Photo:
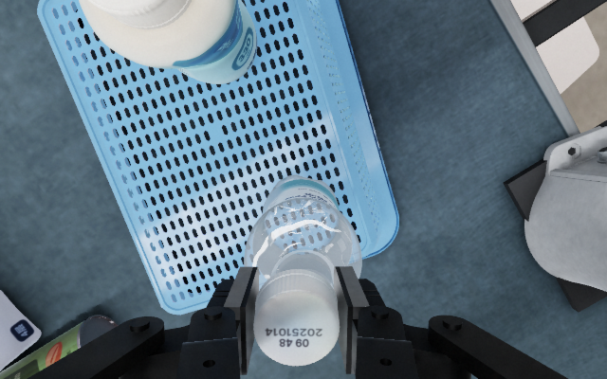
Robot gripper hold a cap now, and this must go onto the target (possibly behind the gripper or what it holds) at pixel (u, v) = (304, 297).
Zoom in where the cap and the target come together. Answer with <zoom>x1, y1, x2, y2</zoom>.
<zoom>200, 219, 360, 379</zoom>
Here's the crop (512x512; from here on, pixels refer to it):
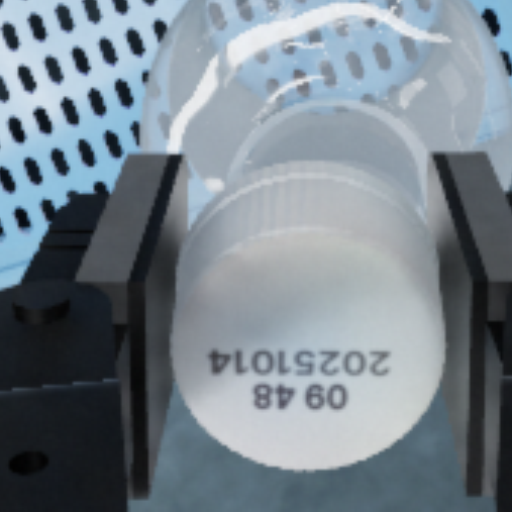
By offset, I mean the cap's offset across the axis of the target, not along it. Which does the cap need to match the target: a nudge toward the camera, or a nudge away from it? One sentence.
It needs a nudge away from the camera.
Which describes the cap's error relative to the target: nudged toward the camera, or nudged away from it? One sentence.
It's nudged toward the camera.
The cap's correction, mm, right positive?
3 mm
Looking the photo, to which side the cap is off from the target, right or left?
Left
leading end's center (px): (308, 281)
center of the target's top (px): (333, 252)
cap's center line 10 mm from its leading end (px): (308, 330)
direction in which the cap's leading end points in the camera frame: [-0.01, -0.24, 0.97]
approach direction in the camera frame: [-0.02, -0.18, 0.98]
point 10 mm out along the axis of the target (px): (335, 289)
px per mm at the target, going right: 7.9
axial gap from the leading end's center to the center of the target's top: 15 mm
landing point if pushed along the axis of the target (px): (308, 227)
